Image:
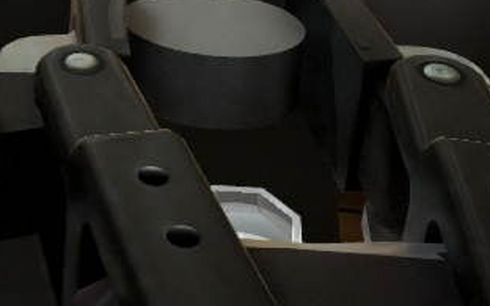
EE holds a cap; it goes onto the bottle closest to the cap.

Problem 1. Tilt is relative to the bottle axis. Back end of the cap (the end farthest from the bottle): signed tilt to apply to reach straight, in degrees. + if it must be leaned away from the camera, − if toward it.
-14.9°
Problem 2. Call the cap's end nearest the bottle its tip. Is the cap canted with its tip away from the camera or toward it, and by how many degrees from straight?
Tip toward the camera, 14.9°
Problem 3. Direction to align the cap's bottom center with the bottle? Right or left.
right
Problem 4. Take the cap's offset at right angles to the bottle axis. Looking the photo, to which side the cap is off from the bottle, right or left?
Left
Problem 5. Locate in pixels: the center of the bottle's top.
(236, 231)
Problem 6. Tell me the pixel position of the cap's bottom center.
(206, 88)
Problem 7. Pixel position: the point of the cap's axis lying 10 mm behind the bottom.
(211, 32)
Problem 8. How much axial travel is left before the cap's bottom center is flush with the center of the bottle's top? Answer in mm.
33.7 mm
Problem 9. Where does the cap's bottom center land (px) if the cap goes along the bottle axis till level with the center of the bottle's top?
(212, 231)
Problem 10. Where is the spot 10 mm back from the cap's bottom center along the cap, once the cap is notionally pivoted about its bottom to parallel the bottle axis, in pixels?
(204, 39)
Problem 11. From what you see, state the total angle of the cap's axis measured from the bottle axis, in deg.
16.0°
